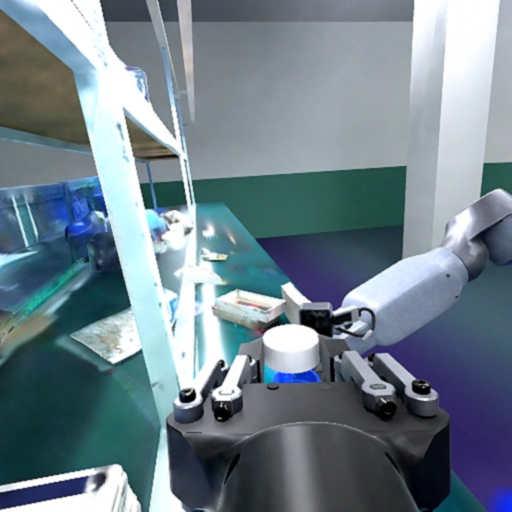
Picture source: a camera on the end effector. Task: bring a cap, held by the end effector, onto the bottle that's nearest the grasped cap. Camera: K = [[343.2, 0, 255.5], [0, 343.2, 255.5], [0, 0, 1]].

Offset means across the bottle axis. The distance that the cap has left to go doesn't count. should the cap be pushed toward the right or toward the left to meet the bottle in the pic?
toward the right

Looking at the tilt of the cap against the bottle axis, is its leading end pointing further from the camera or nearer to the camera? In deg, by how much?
nearer, 0.8 degrees

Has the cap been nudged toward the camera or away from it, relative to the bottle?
Away from it

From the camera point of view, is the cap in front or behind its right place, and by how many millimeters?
Behind, 2.2 mm

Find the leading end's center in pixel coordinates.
[291, 357]

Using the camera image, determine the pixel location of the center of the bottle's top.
[296, 379]

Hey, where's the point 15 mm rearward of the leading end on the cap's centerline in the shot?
[290, 336]

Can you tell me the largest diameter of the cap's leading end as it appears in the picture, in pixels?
57 px

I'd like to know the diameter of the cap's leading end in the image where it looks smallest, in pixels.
30 px

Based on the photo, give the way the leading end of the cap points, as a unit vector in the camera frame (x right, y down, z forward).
[0.06, 0.97, 0.23]

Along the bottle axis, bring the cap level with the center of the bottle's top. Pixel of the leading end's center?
[292, 377]
